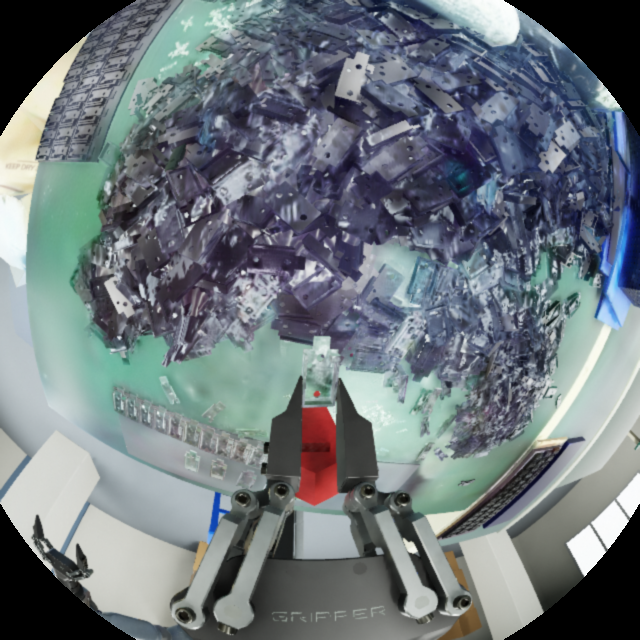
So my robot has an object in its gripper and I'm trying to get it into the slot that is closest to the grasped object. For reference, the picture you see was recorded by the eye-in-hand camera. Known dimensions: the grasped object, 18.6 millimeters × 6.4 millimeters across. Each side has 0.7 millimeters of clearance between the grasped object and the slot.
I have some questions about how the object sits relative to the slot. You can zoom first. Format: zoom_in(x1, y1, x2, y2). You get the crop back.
zoom_in(220, 320, 410, 510)
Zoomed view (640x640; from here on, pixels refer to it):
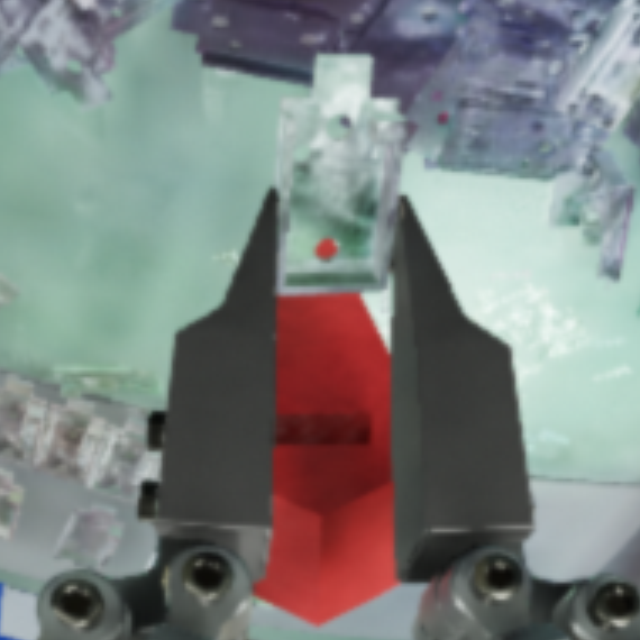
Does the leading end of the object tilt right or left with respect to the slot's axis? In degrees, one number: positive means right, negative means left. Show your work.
Leading end at (327, 284)
30 mm back along its center line: (343, 108)
If it were straight, that would be at (331, 124)
The difference has a component of 11.8 px right
At about 6.75 px/mm, that's 11.8 / 6.75 = 1.7 mm
Its tail end leans asin(1.7 / 30) = 3° that way, so its leading end points left
Final answer: -3
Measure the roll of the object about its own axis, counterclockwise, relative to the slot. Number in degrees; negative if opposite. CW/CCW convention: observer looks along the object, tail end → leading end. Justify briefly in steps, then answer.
Across its leading end, its midline runs from (270, 286) to (382, 282)
Matched to the slot, that would run from (269, 281) to (384, 287)
So it's rolled about 10° counterclockwise
Final answer: 10
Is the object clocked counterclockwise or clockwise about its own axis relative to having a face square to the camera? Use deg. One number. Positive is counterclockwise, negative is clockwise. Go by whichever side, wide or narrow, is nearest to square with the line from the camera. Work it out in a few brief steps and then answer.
Across its leading end, its midline runs from (270, 286) to (382, 282)
Square to the camera, that would run from (270, 279) to (384, 289)
So it's rolled about 15° counterclockwise
Final answer: 15
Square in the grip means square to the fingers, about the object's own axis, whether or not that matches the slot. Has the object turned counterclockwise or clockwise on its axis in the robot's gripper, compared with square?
Counterclockwise
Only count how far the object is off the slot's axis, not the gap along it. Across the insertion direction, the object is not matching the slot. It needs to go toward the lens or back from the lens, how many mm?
Toward the lens, 3.1 mm.
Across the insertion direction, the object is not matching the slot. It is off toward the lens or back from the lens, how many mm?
Back from the lens, 3.1 mm.
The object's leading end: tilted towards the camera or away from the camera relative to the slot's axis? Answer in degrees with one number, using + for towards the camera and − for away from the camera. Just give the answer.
12
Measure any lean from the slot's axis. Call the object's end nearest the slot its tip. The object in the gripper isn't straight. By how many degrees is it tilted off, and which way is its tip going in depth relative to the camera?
12°, tip toward the camera
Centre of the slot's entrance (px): (318, 428)
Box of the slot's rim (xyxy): [262, 412, 375, 444]
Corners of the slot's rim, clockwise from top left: (263, 412), (371, 412), (375, 443), (262, 444)
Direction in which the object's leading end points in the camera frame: [-0.09, 0.99, 0.14]
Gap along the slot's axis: 32.6 mm
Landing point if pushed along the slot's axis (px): (323, 416)
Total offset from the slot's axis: 3.2 mm
